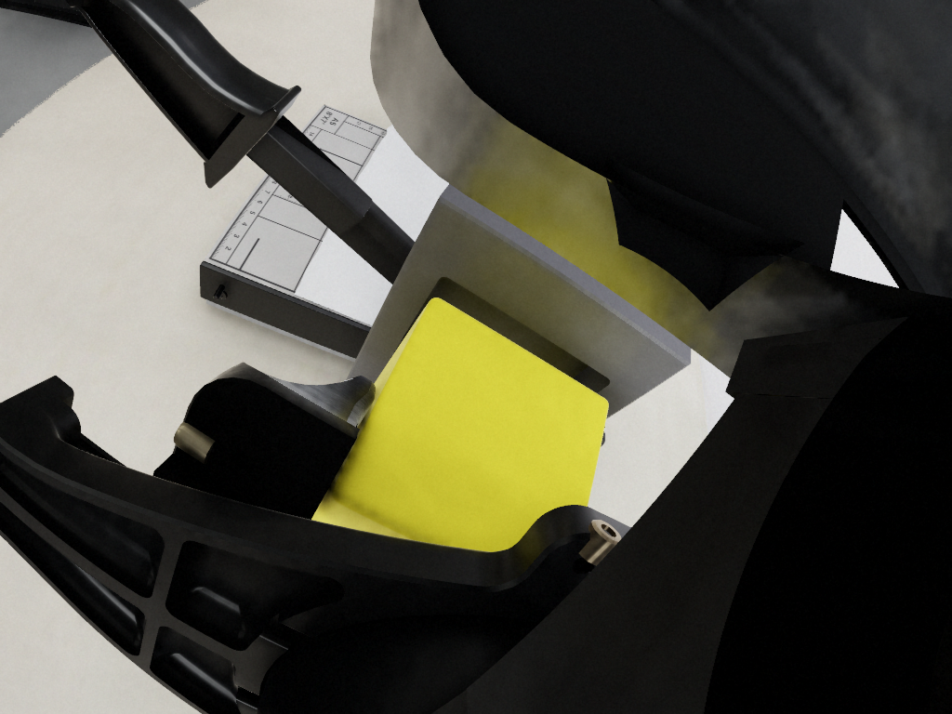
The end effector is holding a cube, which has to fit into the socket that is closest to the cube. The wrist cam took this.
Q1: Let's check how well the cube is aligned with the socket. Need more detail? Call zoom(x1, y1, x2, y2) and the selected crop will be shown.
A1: zoom(320, 150, 750, 580)
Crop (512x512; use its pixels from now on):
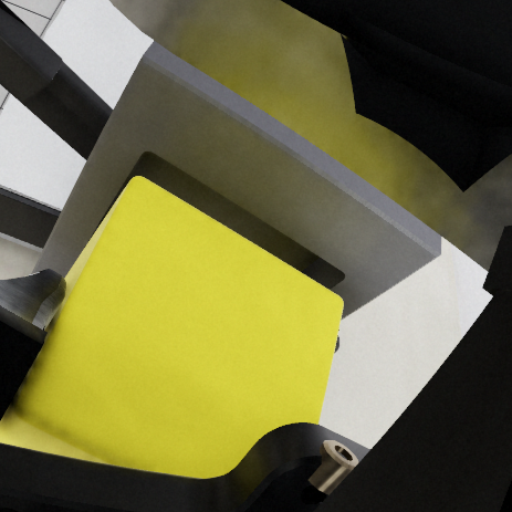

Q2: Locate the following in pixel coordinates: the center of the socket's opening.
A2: [196, 270]

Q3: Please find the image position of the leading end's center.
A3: [191, 286]

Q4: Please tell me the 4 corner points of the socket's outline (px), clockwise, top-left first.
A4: [145, 148], [348, 275], [232, 356], [73, 266]

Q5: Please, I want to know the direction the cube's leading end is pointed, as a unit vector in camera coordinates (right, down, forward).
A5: [0.31, -0.75, 0.58]

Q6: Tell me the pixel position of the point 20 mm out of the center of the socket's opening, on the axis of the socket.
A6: [174, 326]

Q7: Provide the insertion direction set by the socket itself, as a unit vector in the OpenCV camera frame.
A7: [0.31, -0.72, 0.63]

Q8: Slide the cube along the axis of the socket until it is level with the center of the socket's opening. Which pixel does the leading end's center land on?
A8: [200, 264]

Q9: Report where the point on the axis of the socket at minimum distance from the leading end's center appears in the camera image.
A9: [187, 292]

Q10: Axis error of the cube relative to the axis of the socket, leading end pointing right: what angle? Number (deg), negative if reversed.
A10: -1

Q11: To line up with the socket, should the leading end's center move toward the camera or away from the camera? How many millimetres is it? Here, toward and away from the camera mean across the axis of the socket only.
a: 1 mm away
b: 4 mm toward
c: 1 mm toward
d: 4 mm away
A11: d

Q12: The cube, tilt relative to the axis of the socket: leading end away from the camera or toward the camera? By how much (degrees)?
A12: 3° toward

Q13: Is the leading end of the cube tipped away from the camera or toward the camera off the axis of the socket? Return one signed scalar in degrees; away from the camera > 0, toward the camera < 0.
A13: -3

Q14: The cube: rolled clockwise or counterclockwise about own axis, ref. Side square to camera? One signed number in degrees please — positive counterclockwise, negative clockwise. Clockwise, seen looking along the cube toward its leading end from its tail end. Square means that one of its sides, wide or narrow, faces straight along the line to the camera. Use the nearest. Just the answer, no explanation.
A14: -16

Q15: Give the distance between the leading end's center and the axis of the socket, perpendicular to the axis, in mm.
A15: 4
